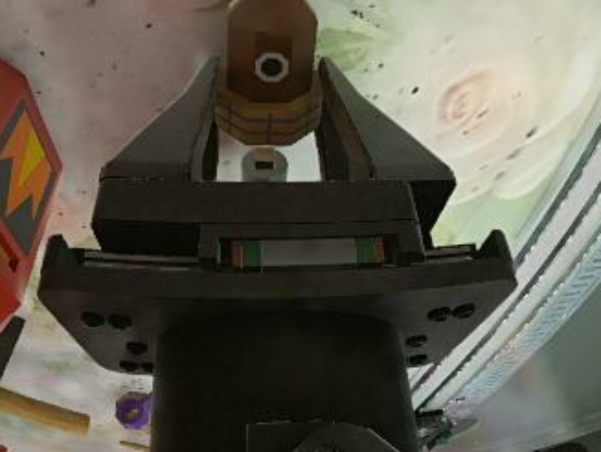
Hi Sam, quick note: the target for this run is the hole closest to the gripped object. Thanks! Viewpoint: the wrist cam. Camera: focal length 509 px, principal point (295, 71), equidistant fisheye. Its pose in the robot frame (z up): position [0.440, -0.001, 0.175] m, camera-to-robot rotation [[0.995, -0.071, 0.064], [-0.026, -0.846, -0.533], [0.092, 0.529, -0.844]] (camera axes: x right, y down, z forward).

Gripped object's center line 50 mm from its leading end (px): (271, 35)
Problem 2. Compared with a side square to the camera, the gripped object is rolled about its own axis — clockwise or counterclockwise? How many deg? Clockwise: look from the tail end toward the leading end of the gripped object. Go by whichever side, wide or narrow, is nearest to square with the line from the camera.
Can't tell exactly from this view: probably between 4.0° clockwise and 33.0° counterclockwise. A closer look or another angle would help.
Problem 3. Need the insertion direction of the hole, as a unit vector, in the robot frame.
[-0.09, -1.00, 0.00]
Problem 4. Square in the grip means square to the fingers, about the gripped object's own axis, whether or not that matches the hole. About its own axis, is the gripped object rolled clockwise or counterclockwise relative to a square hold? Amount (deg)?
Unclear from this view: somewhere between 24.0° clockwise and 13.0° counterclockwise. A closer look or another angle would help.
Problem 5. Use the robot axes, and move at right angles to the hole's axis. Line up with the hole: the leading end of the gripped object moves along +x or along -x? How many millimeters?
+x, 0.5 mm
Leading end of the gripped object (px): (264, 155)
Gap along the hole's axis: 8.8 mm
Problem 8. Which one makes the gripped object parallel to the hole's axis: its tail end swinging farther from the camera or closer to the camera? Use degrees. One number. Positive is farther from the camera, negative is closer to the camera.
-2.0
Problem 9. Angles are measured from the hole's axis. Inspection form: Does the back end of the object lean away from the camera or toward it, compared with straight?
The back end leans 2.0° away from the camera.
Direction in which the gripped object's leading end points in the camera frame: [-0.07, 0.87, 0.49]
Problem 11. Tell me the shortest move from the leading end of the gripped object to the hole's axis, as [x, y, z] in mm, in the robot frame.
[0.5, 0.0, -5.5]
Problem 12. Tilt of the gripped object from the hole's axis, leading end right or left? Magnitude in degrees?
Left, 0.6°
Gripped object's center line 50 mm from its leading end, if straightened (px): (269, 37)
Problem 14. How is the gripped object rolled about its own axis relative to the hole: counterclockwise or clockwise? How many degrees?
Can't tell exactly from this view: probably between 26.0° clockwise and 11.0° counterclockwise. I'd look again from closer, or from another side.
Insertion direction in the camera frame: [-0.07, 0.85, 0.52]
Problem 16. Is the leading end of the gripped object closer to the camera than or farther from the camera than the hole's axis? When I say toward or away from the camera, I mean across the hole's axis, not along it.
Closer
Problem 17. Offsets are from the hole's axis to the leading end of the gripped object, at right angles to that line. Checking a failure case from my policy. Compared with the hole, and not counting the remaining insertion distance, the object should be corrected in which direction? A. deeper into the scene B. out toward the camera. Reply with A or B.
A
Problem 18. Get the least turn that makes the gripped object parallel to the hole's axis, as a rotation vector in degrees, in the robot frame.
[2, 0, 1]
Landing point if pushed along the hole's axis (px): (264, 172)
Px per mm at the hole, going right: 2.5
